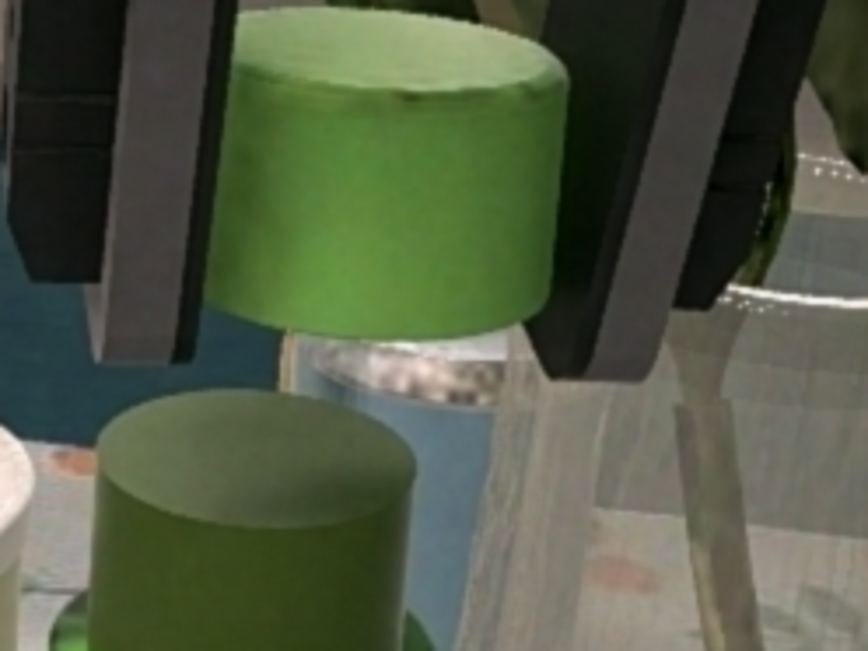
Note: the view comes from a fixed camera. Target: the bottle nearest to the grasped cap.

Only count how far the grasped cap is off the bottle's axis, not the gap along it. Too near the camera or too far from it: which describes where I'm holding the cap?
Too near the camera.

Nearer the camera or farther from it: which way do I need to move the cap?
Farther from it.

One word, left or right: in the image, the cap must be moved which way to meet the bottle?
left

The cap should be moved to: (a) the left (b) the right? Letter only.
a
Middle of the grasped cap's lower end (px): (358, 275)
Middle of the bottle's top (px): (257, 453)
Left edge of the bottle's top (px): (95, 440)
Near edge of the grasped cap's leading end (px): (357, 342)
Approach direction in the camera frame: [-0.08, 0.94, 0.32]
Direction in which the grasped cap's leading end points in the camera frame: [-0.07, 0.95, 0.30]
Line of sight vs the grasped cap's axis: 71°
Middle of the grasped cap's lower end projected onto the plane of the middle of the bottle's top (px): (341, 480)
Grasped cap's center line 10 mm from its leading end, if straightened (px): (369, 150)
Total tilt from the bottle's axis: 1°
